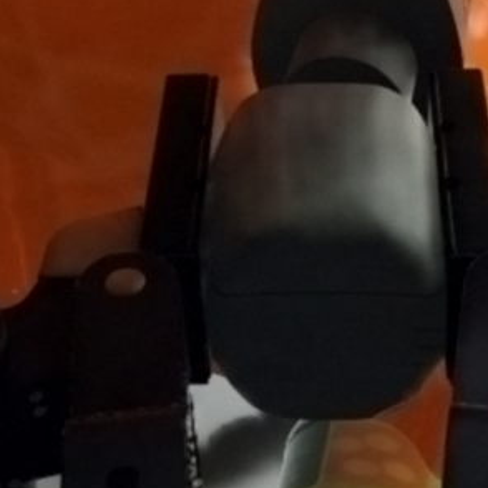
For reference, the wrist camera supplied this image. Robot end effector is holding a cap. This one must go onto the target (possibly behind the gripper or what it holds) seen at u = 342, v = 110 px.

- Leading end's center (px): [326, 192]
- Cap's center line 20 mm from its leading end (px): [327, 329]
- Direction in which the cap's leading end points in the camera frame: [0.02, -0.71, 0.70]

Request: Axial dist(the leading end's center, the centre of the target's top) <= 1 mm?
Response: No
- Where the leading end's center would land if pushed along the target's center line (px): [344, 125]

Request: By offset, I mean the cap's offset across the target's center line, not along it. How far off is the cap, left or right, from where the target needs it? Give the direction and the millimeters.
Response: 0.8 mm right

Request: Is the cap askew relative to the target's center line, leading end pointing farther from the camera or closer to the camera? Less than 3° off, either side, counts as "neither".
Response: Closer

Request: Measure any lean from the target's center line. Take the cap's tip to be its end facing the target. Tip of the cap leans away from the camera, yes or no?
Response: No

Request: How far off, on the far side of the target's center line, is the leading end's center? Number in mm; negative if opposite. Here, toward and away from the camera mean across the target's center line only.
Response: 2.5
